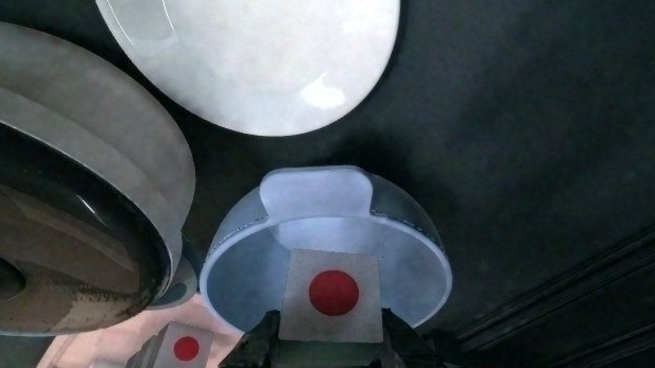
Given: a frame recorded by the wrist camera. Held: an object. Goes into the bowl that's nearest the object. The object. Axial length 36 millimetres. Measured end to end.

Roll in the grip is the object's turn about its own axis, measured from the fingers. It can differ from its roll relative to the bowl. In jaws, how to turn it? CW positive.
-5°
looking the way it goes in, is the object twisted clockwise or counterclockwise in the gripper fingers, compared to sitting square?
clockwise
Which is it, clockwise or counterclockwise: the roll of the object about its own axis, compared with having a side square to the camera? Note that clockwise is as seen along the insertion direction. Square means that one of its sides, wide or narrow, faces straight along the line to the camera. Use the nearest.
Clockwise
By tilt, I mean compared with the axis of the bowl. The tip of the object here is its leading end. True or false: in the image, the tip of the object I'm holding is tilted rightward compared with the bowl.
True
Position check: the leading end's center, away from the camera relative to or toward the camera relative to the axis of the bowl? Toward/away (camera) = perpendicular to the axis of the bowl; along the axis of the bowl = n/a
Toward
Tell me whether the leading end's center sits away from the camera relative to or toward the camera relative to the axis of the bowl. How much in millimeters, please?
Toward, 28.5 mm
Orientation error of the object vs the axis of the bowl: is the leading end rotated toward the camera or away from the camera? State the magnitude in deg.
Toward, 1°
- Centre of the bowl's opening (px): (332, 298)
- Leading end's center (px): (331, 266)
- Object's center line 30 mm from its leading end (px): (330, 336)
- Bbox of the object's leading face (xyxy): [288, 248, 378, 282]
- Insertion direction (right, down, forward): [-0.09, -0.70, 0.71]
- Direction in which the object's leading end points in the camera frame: [-0.06, -0.72, 0.70]
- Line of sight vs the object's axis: 56°
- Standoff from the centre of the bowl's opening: 1.5 mm
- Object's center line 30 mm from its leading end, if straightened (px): (332, 335)
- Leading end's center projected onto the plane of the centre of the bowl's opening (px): (331, 263)
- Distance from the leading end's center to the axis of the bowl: 28.5 mm
